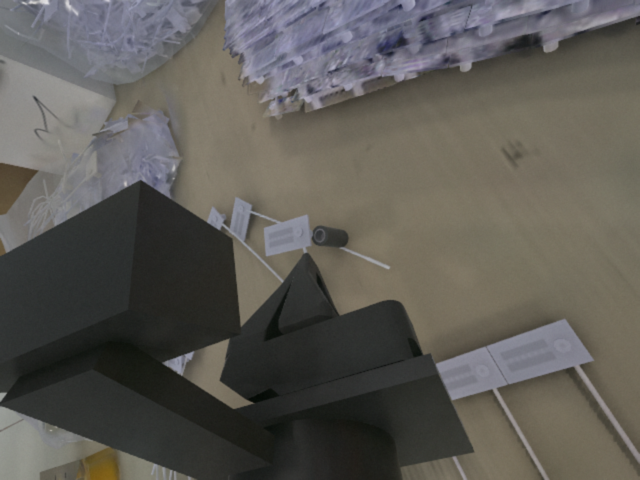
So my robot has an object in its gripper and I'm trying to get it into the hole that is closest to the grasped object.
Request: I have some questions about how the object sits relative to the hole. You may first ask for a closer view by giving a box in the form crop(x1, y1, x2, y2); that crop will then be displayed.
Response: crop(250, 190, 350, 290)
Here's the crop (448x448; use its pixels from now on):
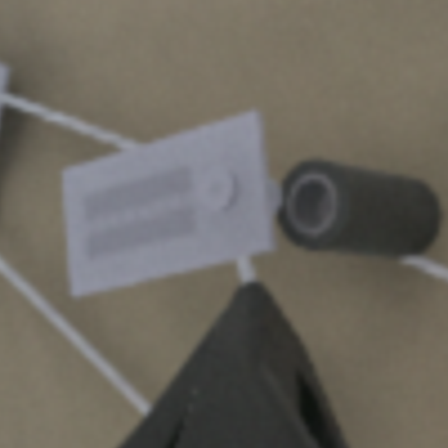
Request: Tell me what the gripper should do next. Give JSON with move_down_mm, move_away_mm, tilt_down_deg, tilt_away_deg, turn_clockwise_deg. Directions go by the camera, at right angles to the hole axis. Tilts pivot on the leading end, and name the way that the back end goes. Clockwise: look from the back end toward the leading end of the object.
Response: {"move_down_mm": -0.3, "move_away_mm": -0.5, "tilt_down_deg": 2, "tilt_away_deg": 0, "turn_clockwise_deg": 0}
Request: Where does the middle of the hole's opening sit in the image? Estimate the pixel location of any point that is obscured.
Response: (312, 204)
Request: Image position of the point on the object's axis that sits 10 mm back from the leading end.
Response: (223, 190)
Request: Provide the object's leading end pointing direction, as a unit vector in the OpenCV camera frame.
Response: [0.57, 0.10, 0.82]
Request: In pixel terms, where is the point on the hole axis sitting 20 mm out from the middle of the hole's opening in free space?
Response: (232, 192)
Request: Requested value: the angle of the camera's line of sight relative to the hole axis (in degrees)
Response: 35°
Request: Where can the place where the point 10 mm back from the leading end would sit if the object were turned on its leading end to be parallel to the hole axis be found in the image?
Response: (223, 192)
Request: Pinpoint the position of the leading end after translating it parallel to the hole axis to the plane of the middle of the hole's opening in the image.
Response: (309, 205)
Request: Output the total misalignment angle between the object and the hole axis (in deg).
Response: 2°
